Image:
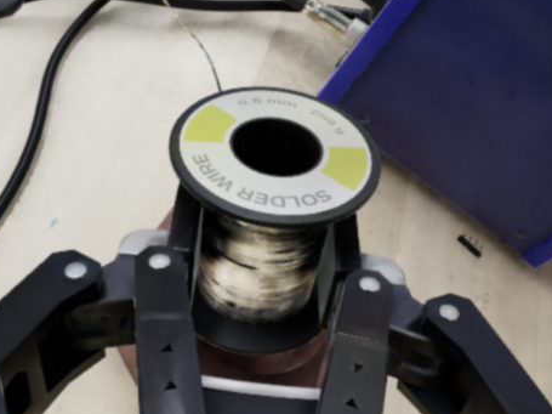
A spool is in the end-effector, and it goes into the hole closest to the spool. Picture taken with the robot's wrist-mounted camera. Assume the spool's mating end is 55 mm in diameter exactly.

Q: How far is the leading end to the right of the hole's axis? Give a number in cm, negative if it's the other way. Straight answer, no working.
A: -0.58
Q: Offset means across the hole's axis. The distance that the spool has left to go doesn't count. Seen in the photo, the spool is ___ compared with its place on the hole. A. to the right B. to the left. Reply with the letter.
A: B
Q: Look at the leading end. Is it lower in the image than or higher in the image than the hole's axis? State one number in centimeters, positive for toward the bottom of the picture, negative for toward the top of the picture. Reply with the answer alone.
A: 0.19
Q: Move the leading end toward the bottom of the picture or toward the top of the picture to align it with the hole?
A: up
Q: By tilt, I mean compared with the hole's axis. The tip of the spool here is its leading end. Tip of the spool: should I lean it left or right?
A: Left.
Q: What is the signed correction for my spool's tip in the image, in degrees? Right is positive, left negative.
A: -14°
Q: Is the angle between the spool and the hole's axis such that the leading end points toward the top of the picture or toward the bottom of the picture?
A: down
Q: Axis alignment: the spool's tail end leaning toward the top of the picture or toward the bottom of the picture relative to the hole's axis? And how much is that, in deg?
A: up, 17 degrees
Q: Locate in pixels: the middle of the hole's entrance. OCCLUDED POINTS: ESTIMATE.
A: (258, 291)
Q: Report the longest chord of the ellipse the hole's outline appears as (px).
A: 168 px
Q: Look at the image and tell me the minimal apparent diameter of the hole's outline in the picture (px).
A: 146 px
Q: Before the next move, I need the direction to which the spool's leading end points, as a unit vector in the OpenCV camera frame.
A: [-0.15, 0.68, 0.71]
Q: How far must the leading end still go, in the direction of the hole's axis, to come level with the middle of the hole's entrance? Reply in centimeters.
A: 1.11 cm
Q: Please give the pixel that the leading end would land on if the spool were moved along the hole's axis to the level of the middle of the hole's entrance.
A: (242, 294)
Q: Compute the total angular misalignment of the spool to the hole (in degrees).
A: 22 degrees
